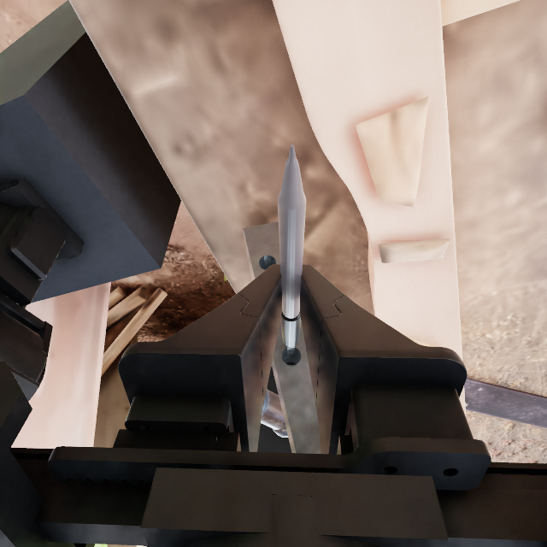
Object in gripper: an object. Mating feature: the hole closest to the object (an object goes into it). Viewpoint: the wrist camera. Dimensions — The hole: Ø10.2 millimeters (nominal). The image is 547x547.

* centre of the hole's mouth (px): (291, 355)
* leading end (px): (290, 340)
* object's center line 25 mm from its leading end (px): (290, 324)
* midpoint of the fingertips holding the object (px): (293, 272)
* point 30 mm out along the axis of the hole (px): (292, 335)
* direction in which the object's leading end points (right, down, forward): [0.03, 0.44, 0.90]
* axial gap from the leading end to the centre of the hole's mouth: 8 mm
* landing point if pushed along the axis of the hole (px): (290, 345)

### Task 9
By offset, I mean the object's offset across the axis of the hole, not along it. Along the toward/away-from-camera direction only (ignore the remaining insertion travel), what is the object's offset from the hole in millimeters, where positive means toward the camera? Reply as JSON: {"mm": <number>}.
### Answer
{"mm": -6}

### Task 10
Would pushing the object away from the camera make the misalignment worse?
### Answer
Yes

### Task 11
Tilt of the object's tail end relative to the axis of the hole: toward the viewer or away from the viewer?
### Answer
toward

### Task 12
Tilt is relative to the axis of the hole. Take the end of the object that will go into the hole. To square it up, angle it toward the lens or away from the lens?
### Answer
Toward the lens

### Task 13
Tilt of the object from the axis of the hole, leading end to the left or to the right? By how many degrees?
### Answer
right, 1°

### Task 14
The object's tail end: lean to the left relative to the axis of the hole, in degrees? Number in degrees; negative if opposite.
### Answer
1
